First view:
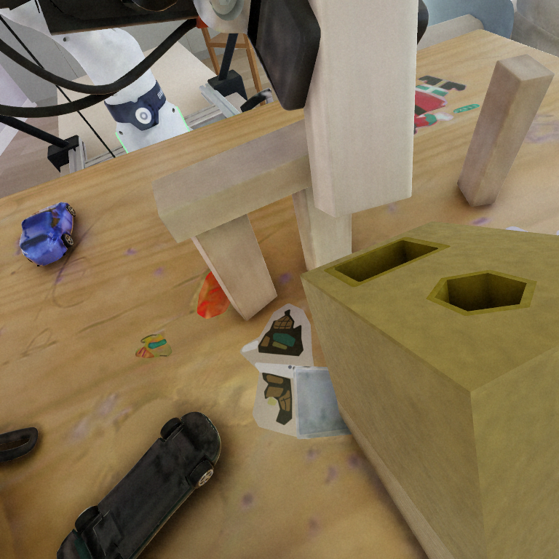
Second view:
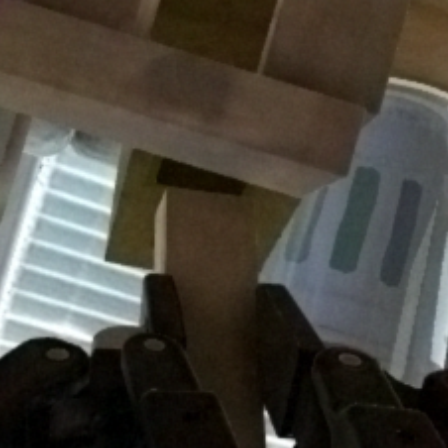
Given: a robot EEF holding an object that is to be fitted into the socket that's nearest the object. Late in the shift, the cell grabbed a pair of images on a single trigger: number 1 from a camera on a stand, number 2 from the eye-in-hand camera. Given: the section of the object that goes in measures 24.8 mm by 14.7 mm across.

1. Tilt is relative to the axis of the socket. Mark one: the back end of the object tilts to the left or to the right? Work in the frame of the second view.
right
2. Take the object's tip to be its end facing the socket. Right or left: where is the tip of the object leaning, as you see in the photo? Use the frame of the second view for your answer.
left
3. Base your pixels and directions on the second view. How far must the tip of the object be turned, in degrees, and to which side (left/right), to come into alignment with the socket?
2 degrees, right
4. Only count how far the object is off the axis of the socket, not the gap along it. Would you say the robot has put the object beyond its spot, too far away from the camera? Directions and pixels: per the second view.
No
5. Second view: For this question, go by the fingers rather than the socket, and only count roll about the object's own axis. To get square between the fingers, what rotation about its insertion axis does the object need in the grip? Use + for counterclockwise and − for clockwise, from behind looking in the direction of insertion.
5°
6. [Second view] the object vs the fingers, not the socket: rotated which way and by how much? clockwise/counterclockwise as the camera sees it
clockwise, 5°
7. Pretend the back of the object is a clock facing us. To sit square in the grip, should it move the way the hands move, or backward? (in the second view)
It should move backward, 5°.
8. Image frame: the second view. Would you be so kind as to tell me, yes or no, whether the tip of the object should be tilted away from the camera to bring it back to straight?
Yes
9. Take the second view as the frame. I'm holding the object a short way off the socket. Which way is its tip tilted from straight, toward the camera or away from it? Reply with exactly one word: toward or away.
toward
